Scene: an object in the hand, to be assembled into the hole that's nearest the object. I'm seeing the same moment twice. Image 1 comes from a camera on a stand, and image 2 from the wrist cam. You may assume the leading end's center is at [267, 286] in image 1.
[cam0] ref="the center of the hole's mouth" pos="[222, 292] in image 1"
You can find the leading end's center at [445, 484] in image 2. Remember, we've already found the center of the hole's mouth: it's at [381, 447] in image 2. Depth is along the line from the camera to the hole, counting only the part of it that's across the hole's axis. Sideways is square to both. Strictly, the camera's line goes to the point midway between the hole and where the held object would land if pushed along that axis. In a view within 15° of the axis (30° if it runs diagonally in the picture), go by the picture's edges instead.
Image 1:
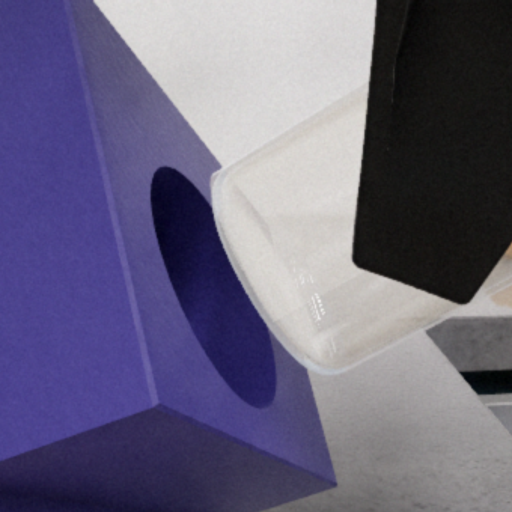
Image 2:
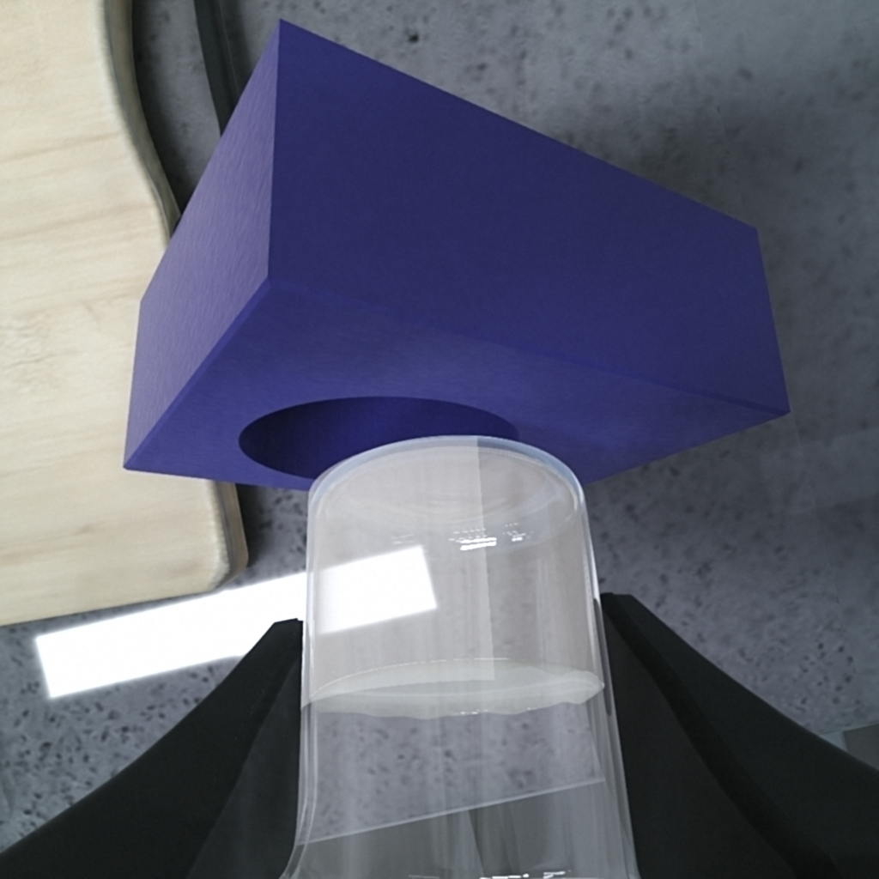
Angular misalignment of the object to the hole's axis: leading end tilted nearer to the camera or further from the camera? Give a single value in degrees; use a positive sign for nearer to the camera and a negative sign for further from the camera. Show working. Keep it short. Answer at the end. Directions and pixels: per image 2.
If it were straight, the object would be seen about 75° from end-on
It's seen about 67° from end-on
Its back end leans 75 - 67 = 8° nearer to the camera, so its leading end points further from the camera
Final answer: -8

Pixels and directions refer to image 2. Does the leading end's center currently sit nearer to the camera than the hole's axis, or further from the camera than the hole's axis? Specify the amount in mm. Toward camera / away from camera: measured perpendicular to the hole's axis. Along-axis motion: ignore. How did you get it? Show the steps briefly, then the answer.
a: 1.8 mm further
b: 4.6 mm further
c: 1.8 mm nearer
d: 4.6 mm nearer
Image 2: leading end at [445, 484], hole at [381, 447]
Image 1: leading end at [267, 286], hole at [222, 292]
Let g be the gap along the axis, d the offset away from image 2's camera, and s the offset to the right in image 2
s ≈ 10.4 mm
In image 2 it looks 6.0 mm out along the axis: 0.95 g + 0.31 d - 0.01 s = 6.0
In image 1 it looks 1.8 mm across the axis (down is positive): 1.0 d = 1.8
Solving: g = 5.8 mm, d = 1.8 mm
Final answer: a

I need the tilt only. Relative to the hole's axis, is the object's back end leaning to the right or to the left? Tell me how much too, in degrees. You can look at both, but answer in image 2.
1° right
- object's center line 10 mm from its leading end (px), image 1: [310, 262]
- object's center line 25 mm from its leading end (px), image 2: [454, 638]
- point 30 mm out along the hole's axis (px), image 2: [382, 637]
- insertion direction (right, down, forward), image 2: [-0.03, -0.95, 0.32]
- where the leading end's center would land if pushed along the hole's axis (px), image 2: [444, 450]
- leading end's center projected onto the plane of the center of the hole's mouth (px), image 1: [240, 296]

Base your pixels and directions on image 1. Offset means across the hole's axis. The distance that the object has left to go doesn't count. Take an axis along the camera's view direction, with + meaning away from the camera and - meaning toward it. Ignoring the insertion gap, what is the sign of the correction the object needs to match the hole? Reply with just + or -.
-

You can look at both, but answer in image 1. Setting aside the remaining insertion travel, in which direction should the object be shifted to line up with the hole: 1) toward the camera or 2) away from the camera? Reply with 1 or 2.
1
